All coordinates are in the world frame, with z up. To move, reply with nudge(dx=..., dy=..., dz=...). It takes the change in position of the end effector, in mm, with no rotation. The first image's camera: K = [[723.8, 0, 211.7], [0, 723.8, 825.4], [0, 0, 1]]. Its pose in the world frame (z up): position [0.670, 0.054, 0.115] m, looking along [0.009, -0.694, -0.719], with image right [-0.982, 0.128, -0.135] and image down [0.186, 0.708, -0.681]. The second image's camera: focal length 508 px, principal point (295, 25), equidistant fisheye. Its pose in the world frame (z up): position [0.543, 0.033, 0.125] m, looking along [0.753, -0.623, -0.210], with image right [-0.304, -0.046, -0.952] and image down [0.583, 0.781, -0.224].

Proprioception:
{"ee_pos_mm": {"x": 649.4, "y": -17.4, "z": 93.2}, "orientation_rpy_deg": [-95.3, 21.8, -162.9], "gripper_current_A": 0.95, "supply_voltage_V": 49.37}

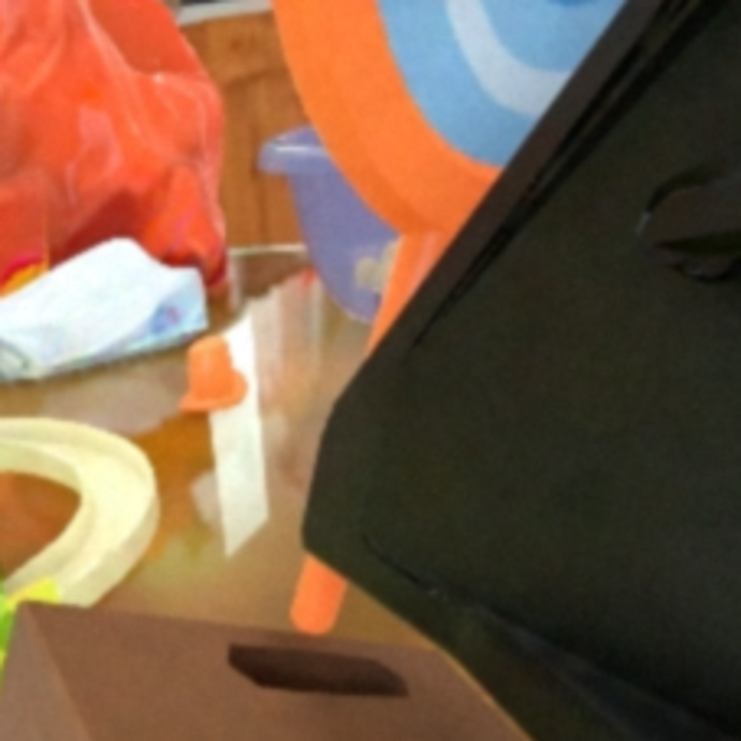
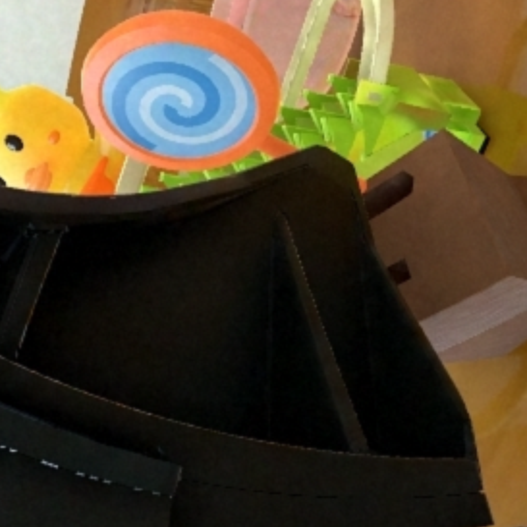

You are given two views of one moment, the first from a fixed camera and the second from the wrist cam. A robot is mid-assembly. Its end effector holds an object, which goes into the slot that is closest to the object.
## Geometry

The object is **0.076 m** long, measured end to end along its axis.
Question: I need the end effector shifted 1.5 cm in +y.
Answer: nudge(dx=0.0, dy=15.0, dz=0.0)
